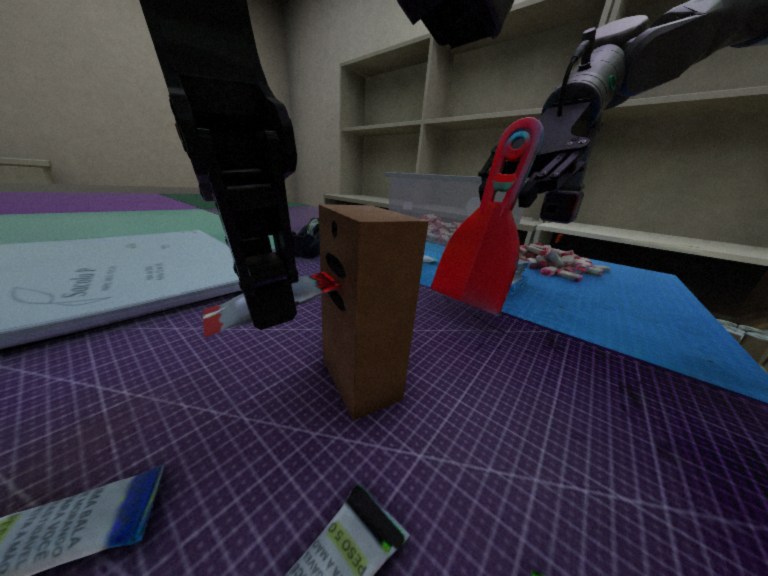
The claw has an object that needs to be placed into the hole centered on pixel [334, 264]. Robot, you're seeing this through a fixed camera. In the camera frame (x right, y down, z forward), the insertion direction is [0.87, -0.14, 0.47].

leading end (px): (332, 278)
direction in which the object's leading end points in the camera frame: [0.83, -0.33, 0.45]
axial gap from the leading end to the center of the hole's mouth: 1.3 mm
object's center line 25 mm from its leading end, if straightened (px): (285, 284)
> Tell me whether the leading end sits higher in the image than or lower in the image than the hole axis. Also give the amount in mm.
7.8 mm lower
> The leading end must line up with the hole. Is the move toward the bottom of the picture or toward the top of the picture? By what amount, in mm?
7.8 mm up
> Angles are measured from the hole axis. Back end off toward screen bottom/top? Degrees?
Toward screen bottom, 12°
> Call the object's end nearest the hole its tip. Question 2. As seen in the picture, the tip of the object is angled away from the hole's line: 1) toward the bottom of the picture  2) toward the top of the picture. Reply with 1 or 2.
2
